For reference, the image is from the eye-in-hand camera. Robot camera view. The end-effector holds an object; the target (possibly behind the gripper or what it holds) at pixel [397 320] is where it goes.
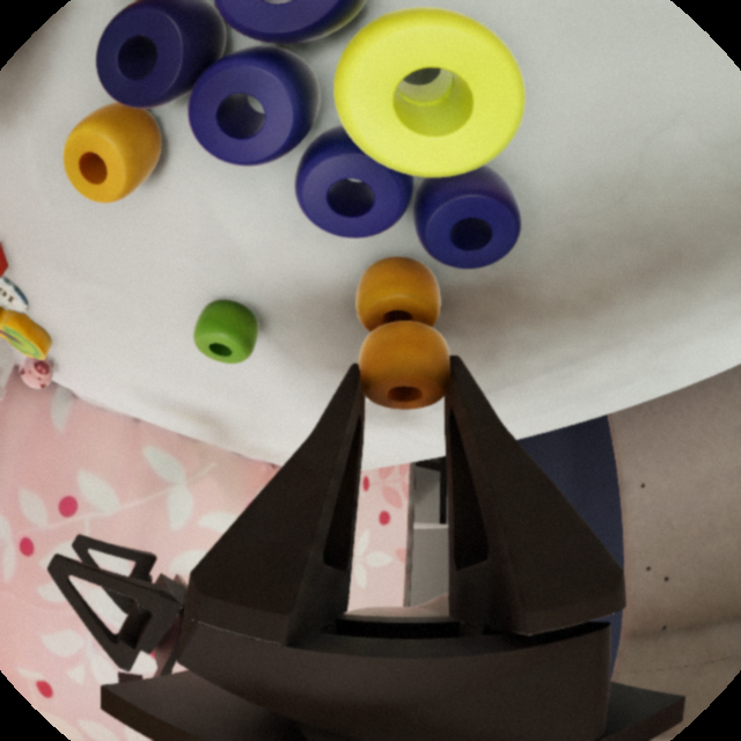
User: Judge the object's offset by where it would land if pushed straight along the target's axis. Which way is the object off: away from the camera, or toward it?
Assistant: away
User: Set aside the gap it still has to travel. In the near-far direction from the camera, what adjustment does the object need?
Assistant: Move it nearer the camera.
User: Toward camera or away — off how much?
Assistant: 3.5 mm away from the camera.
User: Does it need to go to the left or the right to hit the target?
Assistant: left
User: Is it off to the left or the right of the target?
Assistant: right
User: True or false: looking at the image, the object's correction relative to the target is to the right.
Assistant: False
